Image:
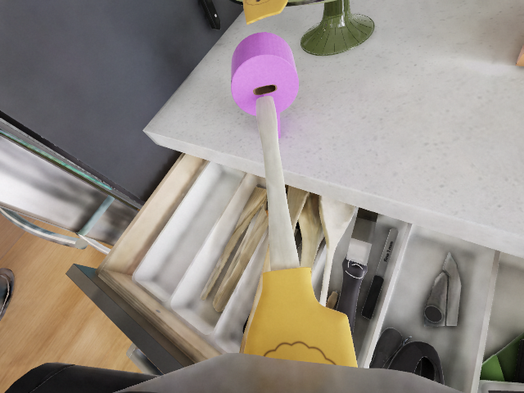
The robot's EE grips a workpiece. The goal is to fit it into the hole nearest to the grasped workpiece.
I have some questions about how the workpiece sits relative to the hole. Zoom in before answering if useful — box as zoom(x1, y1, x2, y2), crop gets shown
zoom(210, 60, 310, 160)
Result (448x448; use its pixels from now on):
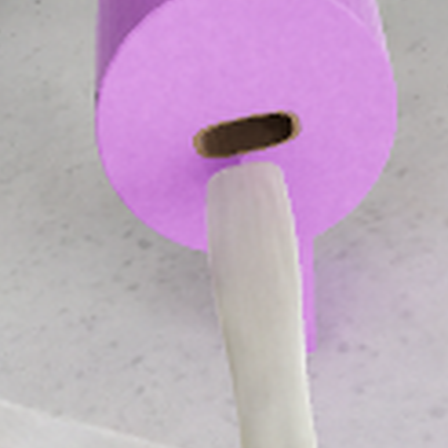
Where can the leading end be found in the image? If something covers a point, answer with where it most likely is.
(243, 170)
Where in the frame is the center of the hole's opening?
(246, 135)
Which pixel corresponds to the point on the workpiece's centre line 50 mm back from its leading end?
(258, 311)
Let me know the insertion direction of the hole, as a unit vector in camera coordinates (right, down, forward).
[-0.06, -0.86, 0.50]
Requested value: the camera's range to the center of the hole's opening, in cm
27.4 cm
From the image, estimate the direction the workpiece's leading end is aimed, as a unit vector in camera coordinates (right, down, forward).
[-0.06, -0.83, 0.55]
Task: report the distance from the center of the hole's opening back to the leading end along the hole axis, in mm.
9.1 mm
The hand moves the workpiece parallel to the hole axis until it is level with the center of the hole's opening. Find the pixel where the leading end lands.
(240, 146)
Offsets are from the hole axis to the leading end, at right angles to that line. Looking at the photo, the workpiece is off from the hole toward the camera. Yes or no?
No
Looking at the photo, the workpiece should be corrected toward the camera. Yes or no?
Yes
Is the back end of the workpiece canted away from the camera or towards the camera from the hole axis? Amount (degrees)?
Towards, 3°
